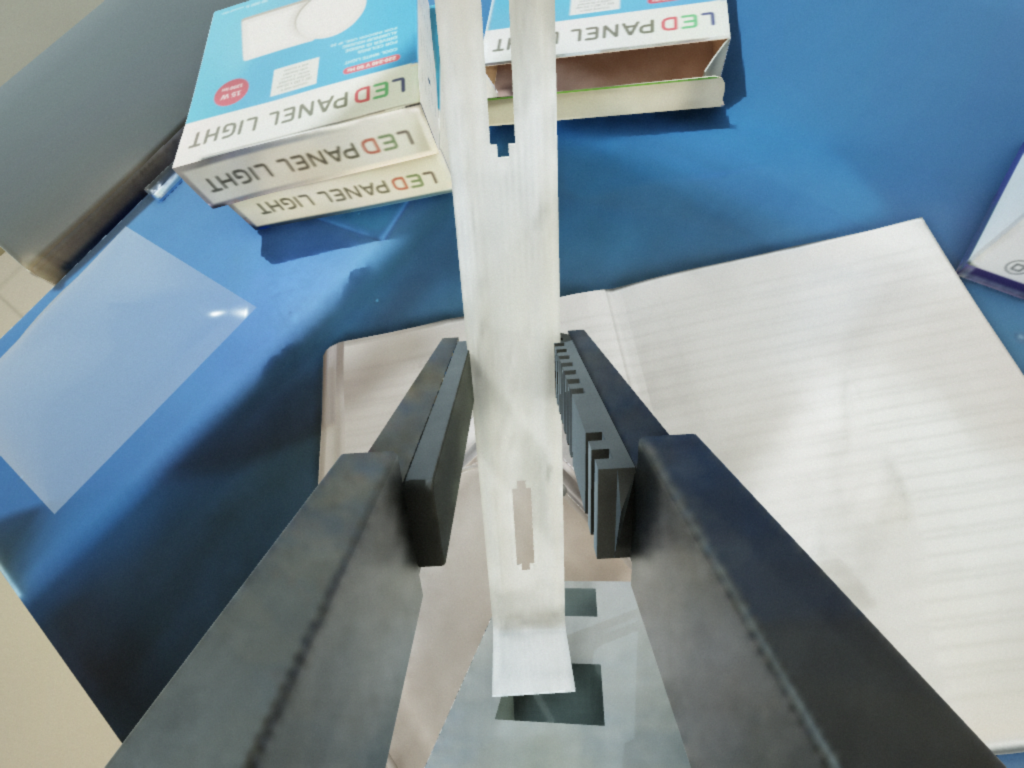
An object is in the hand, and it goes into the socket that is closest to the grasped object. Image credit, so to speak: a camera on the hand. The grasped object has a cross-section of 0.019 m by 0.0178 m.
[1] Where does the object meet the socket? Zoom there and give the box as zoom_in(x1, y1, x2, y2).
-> zoom_in(250, 260, 710, 720)
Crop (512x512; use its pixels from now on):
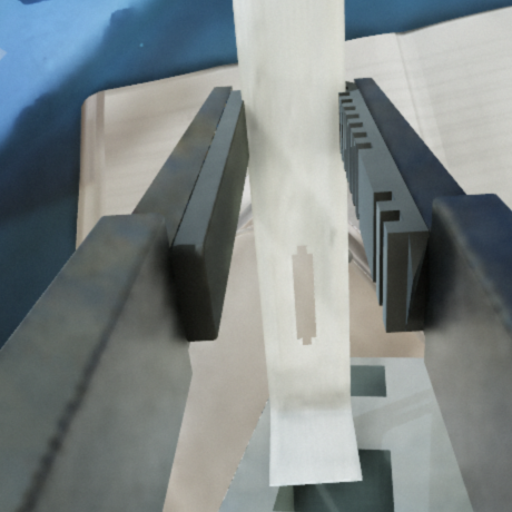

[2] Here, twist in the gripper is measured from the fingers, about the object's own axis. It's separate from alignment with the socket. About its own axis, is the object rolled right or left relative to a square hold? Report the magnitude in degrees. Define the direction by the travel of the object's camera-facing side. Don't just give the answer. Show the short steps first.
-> Across its leading end, its midline runs from [270, 445] to [355, 440]
Square in the fingers, that would run from [270, 444] to [355, 440]
So it's rolled about 1° right
Answer: Right, 1°

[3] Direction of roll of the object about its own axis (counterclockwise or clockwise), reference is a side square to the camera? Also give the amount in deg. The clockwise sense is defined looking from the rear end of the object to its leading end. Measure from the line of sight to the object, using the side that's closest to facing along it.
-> Counterclockwise, 1°

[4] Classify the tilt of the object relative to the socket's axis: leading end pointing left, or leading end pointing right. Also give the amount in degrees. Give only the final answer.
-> 0°

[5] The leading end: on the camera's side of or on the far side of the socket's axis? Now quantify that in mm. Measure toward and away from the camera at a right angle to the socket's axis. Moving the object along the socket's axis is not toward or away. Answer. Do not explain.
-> Far side, 0.2 mm

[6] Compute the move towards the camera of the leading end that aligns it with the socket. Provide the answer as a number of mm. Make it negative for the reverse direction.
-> 0.2

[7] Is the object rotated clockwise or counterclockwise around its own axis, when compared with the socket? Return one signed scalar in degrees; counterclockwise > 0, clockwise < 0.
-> 9

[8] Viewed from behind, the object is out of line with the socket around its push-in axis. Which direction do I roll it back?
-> Clockwise

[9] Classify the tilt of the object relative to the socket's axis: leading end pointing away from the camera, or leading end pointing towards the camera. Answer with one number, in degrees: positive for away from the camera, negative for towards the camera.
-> 24

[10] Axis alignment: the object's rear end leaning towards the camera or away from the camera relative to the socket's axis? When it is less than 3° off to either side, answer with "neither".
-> Towards
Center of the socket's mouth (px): [336, 478]
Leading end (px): [313, 442]
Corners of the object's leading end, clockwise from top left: [271, 410], [350, 405], [362, 480], [269, 486]
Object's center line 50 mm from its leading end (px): [302, 250]
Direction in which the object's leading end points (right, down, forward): [0.05, 0.94, 0.35]
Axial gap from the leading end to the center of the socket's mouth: 7.5 mm
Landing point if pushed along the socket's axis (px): [315, 478]
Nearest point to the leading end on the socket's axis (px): [334, 442]
